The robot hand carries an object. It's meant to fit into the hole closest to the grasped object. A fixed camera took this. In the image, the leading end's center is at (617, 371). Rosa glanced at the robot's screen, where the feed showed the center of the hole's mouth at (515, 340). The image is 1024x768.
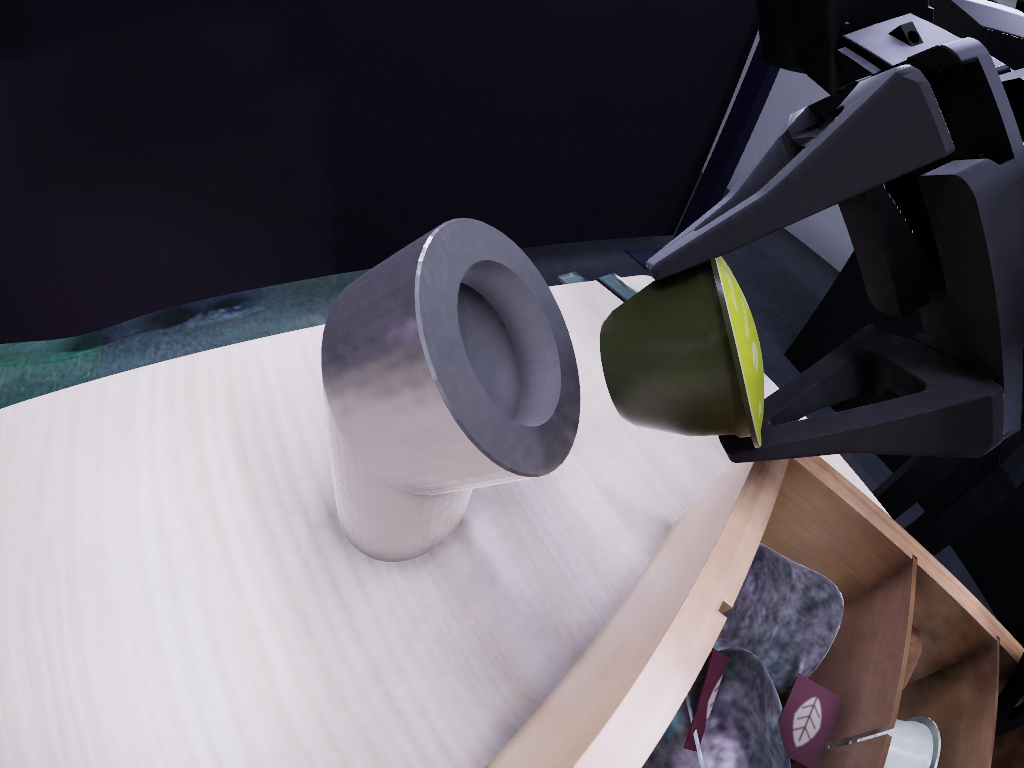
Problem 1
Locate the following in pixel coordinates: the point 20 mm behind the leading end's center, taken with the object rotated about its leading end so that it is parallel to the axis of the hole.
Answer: (685, 350)
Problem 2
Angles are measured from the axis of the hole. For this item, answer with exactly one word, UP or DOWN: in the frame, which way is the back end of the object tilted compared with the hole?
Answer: DOWN
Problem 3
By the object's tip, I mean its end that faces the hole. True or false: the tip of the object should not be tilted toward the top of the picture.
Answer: True
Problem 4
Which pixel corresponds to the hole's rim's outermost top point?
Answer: (488, 259)
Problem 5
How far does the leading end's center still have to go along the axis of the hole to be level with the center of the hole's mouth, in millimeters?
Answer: 17.8 mm
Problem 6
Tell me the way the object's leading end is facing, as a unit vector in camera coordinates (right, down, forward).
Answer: [-0.83, 0.20, 0.51]
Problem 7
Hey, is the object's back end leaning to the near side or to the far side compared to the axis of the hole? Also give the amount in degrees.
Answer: 1 deg to the far side
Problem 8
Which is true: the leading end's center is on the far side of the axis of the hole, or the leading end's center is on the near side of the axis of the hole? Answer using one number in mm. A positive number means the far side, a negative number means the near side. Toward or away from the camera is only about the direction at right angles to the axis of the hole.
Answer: 17.1
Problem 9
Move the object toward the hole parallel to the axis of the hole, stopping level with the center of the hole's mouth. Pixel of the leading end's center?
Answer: (562, 387)
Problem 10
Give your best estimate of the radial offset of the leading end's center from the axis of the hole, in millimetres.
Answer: 23.7
